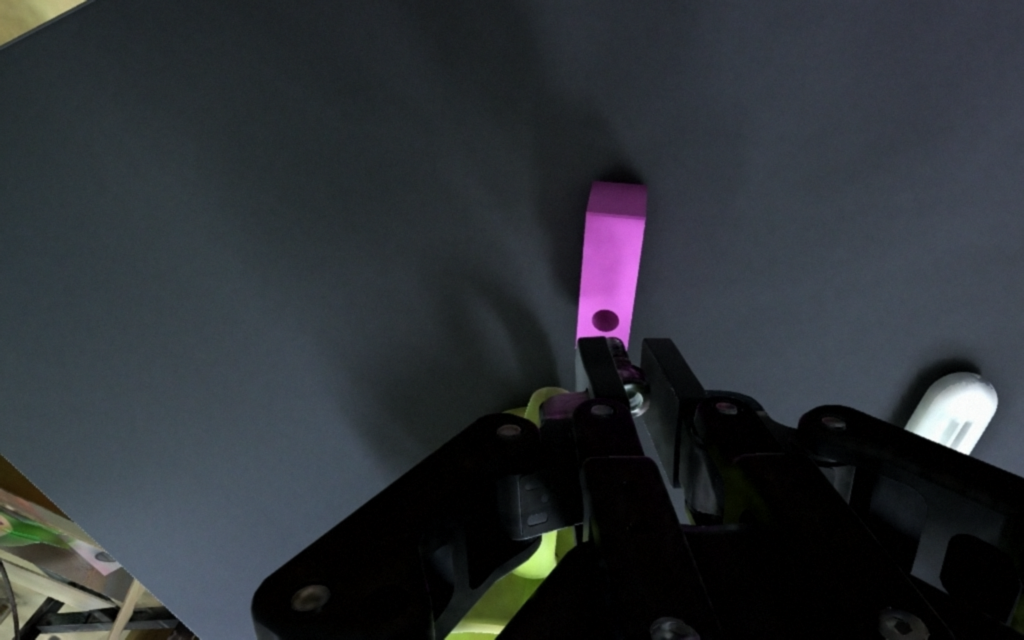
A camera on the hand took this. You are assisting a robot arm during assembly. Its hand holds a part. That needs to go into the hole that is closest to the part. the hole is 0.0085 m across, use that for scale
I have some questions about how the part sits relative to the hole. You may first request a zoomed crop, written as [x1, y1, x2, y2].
[540, 280, 670, 410]
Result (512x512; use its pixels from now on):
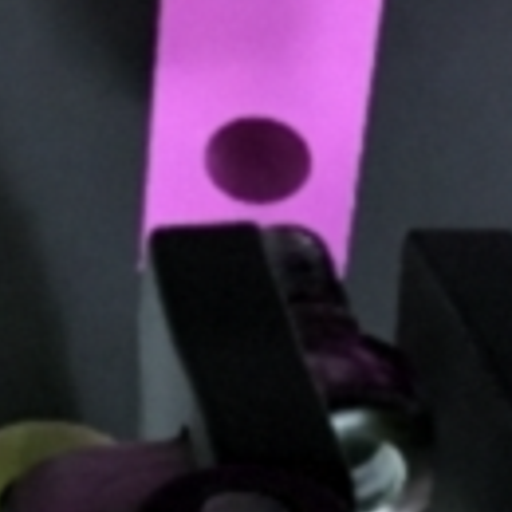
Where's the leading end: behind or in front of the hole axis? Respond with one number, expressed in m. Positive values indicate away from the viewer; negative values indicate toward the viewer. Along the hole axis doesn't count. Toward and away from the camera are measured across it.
-0.0038
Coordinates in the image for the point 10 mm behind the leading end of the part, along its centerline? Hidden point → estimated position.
(306, 349)
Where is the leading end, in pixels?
(278, 269)
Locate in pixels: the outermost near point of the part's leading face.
(282, 223)
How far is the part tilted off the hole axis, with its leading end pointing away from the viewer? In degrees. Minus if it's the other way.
5
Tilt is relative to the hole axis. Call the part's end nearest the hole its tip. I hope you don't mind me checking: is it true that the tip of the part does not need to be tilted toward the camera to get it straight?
No
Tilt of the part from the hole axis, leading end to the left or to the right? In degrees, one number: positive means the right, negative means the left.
-14
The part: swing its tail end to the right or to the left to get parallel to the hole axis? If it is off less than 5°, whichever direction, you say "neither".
Left
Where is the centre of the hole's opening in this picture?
(257, 161)
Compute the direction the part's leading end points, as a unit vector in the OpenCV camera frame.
[-0.06, -0.52, 0.85]
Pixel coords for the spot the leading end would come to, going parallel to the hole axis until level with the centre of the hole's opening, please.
(293, 125)
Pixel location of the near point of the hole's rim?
(262, 116)
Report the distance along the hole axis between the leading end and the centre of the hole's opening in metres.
0.0185 m
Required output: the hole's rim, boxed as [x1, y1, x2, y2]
[203, 116, 312, 204]
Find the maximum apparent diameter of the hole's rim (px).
109
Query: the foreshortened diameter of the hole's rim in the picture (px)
88
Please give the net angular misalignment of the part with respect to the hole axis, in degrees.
15
